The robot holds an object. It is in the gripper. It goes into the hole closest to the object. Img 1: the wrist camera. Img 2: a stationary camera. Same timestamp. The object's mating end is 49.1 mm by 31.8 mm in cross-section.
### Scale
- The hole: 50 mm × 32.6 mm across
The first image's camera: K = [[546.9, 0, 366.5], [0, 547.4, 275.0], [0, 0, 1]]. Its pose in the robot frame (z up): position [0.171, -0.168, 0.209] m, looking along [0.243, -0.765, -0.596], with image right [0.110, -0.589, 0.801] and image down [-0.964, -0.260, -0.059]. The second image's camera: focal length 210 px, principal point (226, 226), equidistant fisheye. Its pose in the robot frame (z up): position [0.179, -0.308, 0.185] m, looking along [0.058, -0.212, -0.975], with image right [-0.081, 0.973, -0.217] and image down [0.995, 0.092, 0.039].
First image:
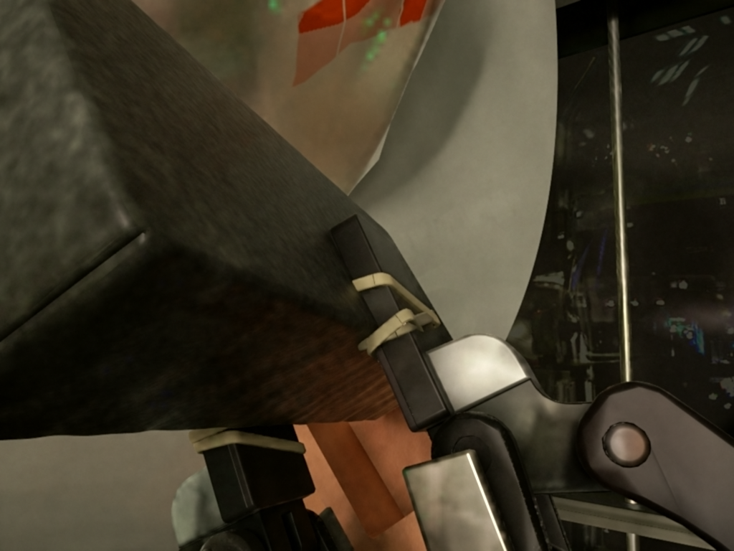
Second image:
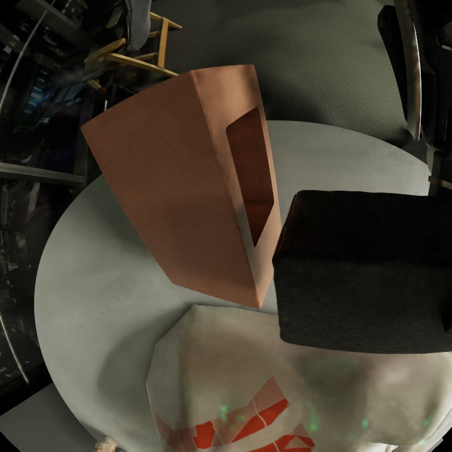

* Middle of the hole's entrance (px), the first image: (369, 438)
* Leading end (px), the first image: (383, 323)
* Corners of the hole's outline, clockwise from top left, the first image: (294, 403), (368, 345), (456, 480), (371, 541)
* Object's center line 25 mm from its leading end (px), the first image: (351, 309)
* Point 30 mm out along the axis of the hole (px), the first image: (330, 438)
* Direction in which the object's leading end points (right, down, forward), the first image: [0.36, 0.22, 0.91]
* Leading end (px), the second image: (287, 272)
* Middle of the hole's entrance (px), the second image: (257, 175)
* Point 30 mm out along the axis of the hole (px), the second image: (334, 178)
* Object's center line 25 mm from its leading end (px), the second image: (358, 279)
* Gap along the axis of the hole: 16.6 mm
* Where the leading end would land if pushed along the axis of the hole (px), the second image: (243, 265)
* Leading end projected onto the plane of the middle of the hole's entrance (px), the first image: (399, 332)
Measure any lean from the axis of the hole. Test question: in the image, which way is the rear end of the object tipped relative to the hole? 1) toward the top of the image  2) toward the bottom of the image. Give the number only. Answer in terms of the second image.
1
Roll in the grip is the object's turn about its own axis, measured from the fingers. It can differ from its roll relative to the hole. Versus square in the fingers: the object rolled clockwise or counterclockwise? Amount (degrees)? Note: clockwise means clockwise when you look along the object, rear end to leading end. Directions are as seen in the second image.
4° counterclockwise
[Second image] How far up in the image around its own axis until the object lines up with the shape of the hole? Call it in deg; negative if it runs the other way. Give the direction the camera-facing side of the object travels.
-6
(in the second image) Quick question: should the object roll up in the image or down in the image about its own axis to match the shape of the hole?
Down
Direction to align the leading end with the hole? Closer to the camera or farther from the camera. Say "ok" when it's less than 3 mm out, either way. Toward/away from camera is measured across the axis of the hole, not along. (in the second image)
Farther
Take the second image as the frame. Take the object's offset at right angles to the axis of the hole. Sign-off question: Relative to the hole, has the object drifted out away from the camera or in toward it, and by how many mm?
In toward the camera, 6.1 mm
